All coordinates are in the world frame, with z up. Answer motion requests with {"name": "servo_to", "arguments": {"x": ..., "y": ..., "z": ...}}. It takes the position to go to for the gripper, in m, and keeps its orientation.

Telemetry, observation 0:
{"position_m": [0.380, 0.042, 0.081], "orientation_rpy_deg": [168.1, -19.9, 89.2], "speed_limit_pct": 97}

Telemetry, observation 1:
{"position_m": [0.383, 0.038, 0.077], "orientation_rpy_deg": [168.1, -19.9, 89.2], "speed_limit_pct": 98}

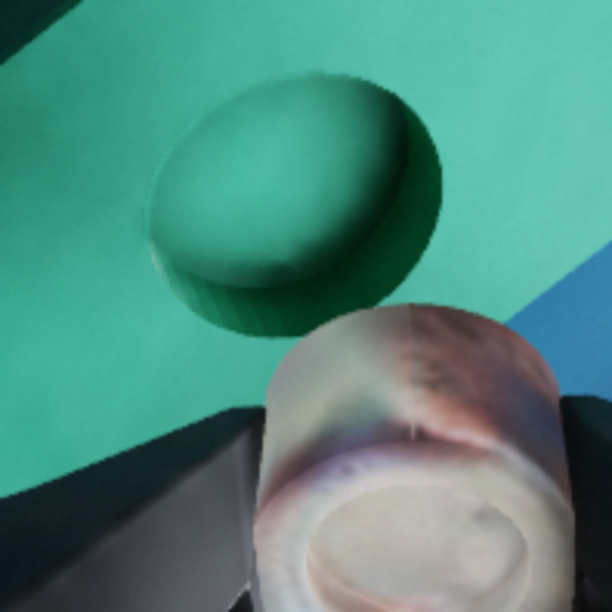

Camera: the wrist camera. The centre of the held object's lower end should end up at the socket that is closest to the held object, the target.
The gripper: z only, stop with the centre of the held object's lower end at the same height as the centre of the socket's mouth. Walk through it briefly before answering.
Now at [0.383, 0.038, 0.077]
Move by [0.000, 0.000, -0.030]
x: 0.383 + 0.000 = 0.383
y: 0.038 + 0.000 = 0.038
z: 0.077 - 0.030 = 0.047
Answer: {"name": "servo_to", "arguments": {"x": 0.383, "y": 0.038, "z": 0.047}}
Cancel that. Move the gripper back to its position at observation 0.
{"name": "servo_to", "arguments": {"x": 0.380, "y": 0.042, "z": 0.081}}
